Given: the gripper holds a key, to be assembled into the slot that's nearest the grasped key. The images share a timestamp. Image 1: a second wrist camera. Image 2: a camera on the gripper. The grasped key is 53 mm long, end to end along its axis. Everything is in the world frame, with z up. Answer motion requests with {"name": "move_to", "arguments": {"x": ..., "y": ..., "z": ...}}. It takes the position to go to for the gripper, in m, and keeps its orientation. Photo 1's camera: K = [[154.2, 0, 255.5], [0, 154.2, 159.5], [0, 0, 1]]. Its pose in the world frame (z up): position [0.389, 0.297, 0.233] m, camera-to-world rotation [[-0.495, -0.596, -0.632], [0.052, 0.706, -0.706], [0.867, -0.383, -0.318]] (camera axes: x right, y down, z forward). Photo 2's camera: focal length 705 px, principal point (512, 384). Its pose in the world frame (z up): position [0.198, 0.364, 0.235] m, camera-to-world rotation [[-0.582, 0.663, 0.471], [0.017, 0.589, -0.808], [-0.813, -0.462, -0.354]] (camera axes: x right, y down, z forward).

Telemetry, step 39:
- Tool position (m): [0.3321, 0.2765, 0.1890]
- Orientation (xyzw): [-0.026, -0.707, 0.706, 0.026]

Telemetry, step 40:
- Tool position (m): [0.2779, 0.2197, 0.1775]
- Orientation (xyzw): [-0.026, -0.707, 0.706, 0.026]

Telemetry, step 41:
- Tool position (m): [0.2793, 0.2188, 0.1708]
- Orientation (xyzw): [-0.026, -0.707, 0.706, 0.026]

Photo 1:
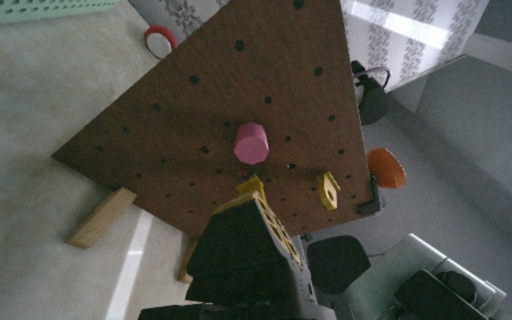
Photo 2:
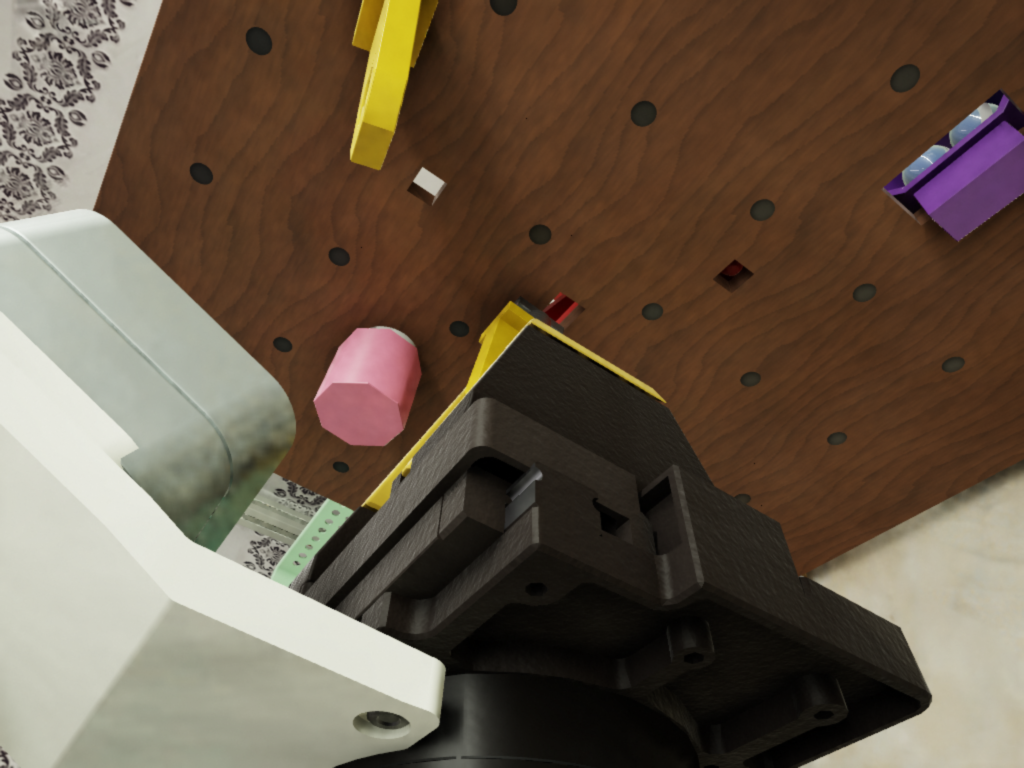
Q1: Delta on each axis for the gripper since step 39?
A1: [-0.0528, -0.0577, -0.0182]
